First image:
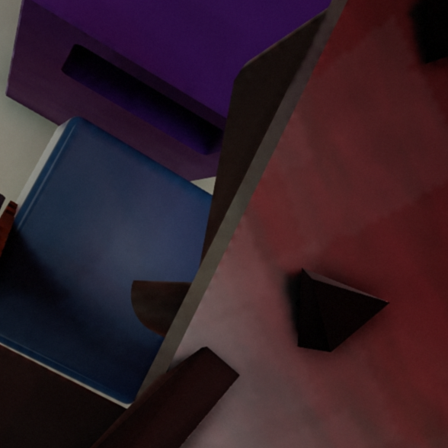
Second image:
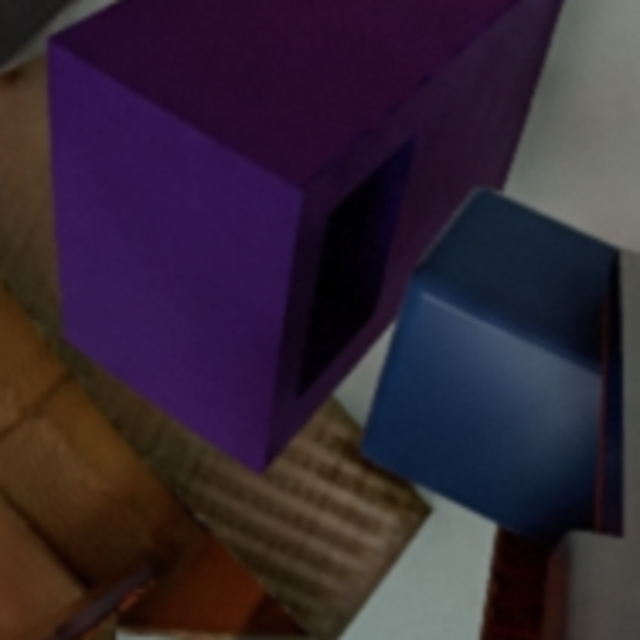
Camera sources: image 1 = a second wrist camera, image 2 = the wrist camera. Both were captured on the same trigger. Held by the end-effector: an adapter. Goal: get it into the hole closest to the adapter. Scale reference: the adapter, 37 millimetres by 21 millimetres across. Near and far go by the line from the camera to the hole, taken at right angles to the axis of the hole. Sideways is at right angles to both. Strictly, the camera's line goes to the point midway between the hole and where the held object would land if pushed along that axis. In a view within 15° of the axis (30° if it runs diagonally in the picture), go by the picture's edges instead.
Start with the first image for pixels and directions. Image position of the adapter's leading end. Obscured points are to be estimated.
(149, 159)
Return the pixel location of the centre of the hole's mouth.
(147, 105)
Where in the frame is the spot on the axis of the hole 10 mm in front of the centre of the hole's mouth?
(125, 146)
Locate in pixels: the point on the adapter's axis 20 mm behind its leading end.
(100, 247)
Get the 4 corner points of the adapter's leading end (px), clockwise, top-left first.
(65, 118), (80, 108), (240, 204), (203, 201)
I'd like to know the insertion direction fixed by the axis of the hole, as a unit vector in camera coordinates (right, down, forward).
[0.46, -0.88, 0.08]
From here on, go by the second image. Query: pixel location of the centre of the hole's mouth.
(354, 272)
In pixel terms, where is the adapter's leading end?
(406, 319)
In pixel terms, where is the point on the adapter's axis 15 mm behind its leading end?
(510, 371)
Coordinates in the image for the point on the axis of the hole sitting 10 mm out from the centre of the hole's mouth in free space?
(415, 306)
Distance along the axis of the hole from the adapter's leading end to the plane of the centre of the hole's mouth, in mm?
11.5 mm
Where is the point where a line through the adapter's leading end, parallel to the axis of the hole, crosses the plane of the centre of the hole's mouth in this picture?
(332, 278)
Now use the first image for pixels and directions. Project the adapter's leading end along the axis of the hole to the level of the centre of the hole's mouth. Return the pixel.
(174, 110)
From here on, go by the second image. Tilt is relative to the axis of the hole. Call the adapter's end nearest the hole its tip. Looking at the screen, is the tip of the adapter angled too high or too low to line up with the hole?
Too low
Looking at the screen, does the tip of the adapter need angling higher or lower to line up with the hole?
Higher
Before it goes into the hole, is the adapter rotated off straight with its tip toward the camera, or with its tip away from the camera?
It's rotated with its tip toward the camera.
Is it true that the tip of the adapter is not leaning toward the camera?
No
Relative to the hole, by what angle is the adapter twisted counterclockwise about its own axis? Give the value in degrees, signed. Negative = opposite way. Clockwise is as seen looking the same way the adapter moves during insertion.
-2
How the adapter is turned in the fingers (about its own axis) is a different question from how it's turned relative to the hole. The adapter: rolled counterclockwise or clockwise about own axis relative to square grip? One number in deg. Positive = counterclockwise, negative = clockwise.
-2
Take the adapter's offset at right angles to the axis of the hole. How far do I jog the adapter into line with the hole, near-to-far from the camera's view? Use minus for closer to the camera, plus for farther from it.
+7.9 mm
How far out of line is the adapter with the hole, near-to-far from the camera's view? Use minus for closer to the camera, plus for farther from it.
-7.9 mm
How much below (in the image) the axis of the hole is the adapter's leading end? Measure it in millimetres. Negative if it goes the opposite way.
2.2
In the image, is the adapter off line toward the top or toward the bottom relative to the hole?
Toward the bottom
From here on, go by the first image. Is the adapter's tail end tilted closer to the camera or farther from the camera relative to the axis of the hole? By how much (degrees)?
3° farther
